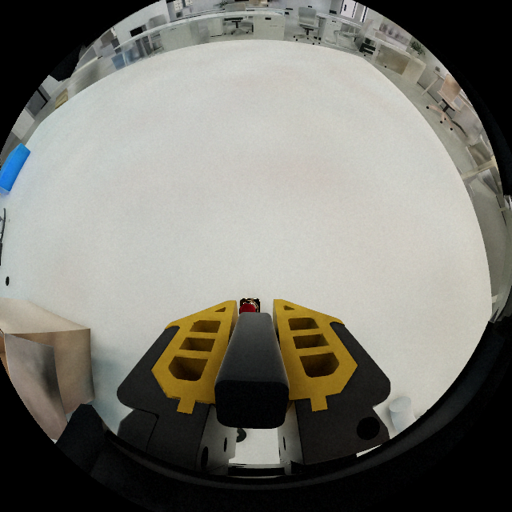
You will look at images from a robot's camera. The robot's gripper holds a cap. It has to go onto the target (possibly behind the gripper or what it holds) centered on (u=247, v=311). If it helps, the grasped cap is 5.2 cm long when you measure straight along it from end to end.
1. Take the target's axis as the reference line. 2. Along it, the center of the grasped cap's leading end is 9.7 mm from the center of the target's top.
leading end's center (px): [254, 327]
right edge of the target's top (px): [257, 311]
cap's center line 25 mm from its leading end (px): [253, 352]
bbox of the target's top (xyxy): [238, 302, 257, 320]
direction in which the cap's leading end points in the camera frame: [0.01, 0.04, 1.00]
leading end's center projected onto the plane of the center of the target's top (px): [254, 325]
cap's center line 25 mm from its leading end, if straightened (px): [254, 338]
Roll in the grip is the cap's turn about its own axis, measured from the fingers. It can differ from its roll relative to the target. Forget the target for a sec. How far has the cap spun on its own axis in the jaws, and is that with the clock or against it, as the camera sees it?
3 degrees with the clock
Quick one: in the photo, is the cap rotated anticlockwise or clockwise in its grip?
It's rotated clockwise in its grip.
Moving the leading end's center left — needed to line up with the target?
yes
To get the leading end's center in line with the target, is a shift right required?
no
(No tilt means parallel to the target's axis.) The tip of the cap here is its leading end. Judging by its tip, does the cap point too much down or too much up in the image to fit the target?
up
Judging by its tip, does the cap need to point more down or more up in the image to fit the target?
down
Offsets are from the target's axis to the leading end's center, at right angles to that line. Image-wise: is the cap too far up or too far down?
Too far down
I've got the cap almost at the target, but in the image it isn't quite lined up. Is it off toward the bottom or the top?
bottom
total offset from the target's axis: 7.8 mm
